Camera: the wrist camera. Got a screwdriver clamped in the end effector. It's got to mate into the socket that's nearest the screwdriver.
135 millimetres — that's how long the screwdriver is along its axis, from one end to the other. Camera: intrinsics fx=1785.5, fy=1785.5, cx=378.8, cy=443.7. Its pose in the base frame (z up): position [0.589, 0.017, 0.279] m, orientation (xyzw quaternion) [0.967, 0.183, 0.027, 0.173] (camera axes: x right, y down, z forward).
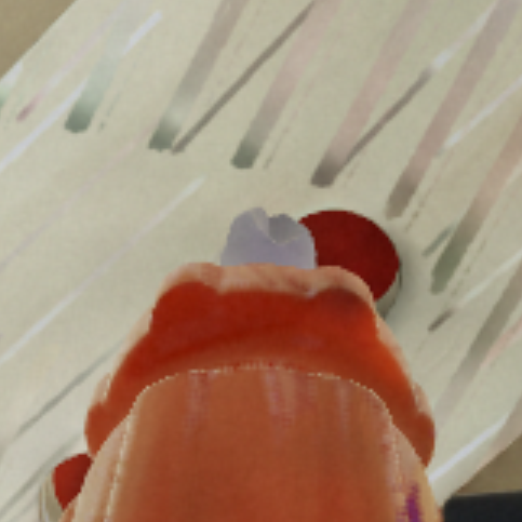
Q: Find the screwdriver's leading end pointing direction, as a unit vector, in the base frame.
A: [-0.07, -0.01, -1.00]

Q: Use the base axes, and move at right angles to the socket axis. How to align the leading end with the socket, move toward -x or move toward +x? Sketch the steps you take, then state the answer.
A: Move to the right ≈ 6.8 mm, along [0.93, 0.36, 0.00]
Move toward the bottom of the picture ≈ 8.0 mm, along [0.36, -0.93, 0.00]
x: 6.8 × 0.93 + 8.0 × 0.36 = 9.2 mm
Answer: +x

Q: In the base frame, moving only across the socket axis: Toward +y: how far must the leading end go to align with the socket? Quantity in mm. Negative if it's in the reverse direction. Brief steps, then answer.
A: Move to the right ≈ 6.8 mm, along [0.93, 0.36, 0.00]
Move toward the bottom of the picture ≈ 8.0 mm, along [0.36, -0.93, 0.00]
y: 6.8 × 0.36 + 8.0 × -0.93 = -5.0 mm
Answer: -5.0

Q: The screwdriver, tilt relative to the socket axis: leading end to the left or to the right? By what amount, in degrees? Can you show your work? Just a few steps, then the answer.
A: Leading end at (265, 229)
50 mm back along its center line: (263, 384)
If it were straight, that would be at (221, 374)
The difference has a component of 41.7 px to the right
At about 12.6 px/mm, that's 41.7 / 12.6 = 3.3 mm
Its tail end leans asin(3.3 / 50) = 4° that way, so its leading end points to the left
Answer: Left, 4°

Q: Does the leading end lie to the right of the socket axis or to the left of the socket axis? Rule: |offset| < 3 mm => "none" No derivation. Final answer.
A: Left

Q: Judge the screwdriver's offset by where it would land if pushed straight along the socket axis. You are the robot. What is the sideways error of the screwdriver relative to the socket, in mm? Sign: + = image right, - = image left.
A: -6.8 mm

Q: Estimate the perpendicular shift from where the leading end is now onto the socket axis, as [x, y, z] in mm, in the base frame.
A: [9.3, -5.0, 0.0]

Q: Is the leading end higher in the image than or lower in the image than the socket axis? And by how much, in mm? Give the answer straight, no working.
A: Higher, 8.0 mm

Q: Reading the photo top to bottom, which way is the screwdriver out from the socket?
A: Toward the top

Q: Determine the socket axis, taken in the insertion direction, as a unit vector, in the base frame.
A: [0.00, 0.00, -1.00]

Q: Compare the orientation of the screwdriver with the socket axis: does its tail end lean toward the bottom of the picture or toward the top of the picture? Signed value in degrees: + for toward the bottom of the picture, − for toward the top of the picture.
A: 1
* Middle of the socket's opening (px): (335, 273)
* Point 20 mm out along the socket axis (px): (328, 323)

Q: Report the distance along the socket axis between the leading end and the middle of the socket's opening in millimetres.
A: Hard to tell from nearly end-on: roughly 0 to 18 mm. A look from the side would settle it.
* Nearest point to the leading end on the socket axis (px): (331, 302)
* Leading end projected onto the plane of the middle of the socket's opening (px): (273, 204)
